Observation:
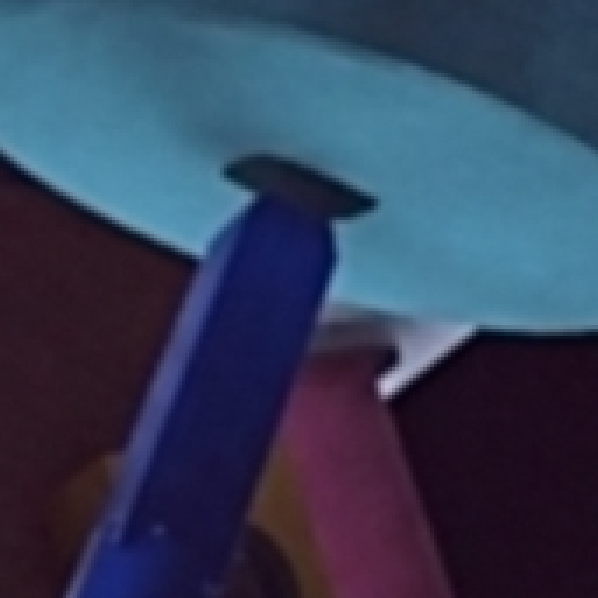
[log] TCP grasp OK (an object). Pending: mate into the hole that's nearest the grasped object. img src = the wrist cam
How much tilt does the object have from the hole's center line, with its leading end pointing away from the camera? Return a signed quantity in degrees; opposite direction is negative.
11.3
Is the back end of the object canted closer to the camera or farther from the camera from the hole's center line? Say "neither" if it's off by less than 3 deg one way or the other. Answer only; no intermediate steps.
Closer
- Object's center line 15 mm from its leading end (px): (221, 388)
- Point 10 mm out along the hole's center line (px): (262, 308)
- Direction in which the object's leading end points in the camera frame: [0.37, -0.78, 0.51]
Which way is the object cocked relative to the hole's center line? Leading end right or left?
Right
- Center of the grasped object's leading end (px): (284, 218)
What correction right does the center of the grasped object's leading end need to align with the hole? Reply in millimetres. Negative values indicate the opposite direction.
0.4
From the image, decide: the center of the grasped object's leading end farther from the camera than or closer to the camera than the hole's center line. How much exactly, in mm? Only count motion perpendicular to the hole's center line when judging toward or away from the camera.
1.8 mm closer
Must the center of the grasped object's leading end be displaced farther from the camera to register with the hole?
Yes
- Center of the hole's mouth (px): (298, 188)
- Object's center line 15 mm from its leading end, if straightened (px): (229, 403)
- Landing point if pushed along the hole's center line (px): (296, 180)
